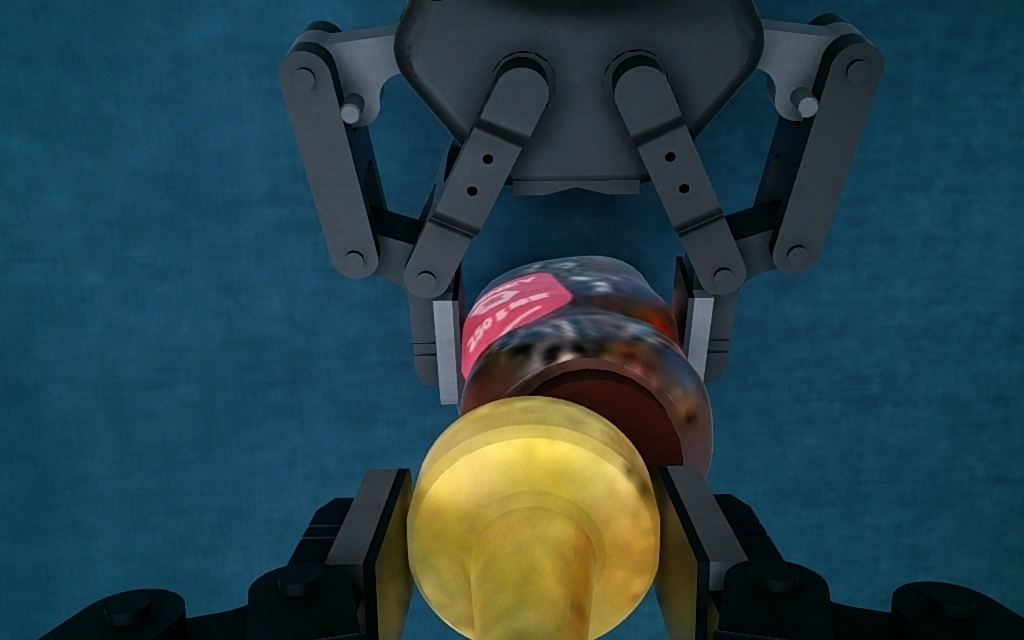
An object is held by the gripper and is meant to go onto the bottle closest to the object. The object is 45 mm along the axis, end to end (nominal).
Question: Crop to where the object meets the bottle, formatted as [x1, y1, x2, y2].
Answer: [380, 180, 840, 640]
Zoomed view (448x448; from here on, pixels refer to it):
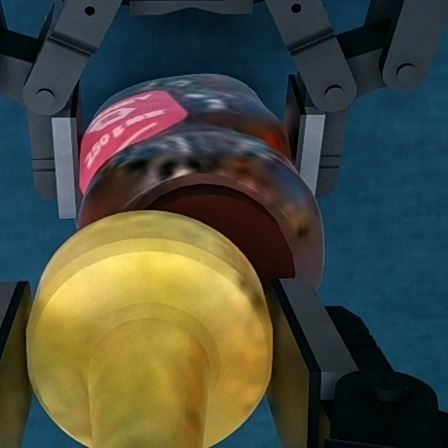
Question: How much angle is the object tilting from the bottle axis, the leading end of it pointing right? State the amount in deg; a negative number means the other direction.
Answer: 2
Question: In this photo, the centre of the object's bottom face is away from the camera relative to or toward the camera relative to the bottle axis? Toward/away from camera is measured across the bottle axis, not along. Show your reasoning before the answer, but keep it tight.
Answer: Leading end at (148, 317), bottle at (208, 278)
Gap along the axis ≈ 26.8 mm
Pushed straight on, it lands at (145, 266)
Its miss has a component of 21.9 px toward the camera
Scale that way ≈ 4.52 px/mm
Offset = 21.9 / 4.52 = 4.8 mm
Final answer: Toward
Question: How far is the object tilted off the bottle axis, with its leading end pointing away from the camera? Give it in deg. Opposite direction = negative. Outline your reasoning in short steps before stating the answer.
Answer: If it were straight, the object would be seen about 23° from end-on
It's seen about 27° from end-on
Its back end leans 27 - 23 = 4° away from the camera, so its leading end points toward the camera
Final answer: -4
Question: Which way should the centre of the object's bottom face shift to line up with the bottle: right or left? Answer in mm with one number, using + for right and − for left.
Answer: 12.5
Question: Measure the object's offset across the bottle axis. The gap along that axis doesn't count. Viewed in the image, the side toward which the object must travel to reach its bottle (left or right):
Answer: Right
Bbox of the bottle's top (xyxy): [121, 195, 294, 359]
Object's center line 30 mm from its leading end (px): (149, 411)
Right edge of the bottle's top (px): (295, 265)
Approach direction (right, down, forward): [0.00, -0.20, 0.98]
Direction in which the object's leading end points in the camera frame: [0.02, -0.26, 0.96]
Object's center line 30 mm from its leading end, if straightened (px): (153, 399)
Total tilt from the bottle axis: 4 degrees
